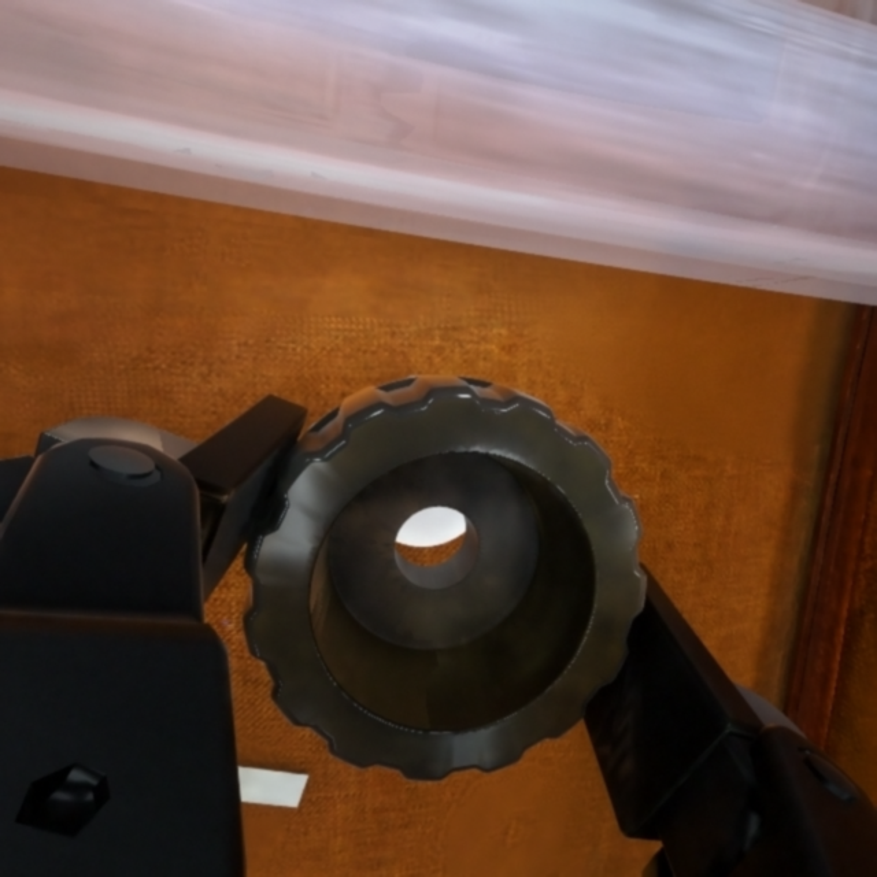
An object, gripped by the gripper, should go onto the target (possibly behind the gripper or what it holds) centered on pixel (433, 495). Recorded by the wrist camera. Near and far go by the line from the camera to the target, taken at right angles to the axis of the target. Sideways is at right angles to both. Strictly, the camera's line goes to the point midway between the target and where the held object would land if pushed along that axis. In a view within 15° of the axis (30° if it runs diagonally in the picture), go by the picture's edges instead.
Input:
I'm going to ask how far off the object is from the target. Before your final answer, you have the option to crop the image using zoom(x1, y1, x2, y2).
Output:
zoom(180, 220, 670, 710)
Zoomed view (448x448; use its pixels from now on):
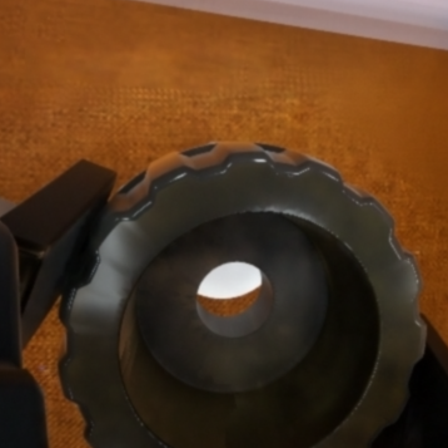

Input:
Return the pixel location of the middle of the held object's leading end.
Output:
(226, 281)

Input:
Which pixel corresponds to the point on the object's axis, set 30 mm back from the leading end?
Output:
(253, 340)

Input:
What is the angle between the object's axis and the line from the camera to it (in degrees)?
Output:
19°

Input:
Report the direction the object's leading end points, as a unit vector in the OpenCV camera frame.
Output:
[-0.16, -0.12, 0.98]

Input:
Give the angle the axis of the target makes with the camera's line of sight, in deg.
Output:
17°

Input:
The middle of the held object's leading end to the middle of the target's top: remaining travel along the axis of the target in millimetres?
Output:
18.6 mm

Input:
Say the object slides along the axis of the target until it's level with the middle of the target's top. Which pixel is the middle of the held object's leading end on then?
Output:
(216, 258)
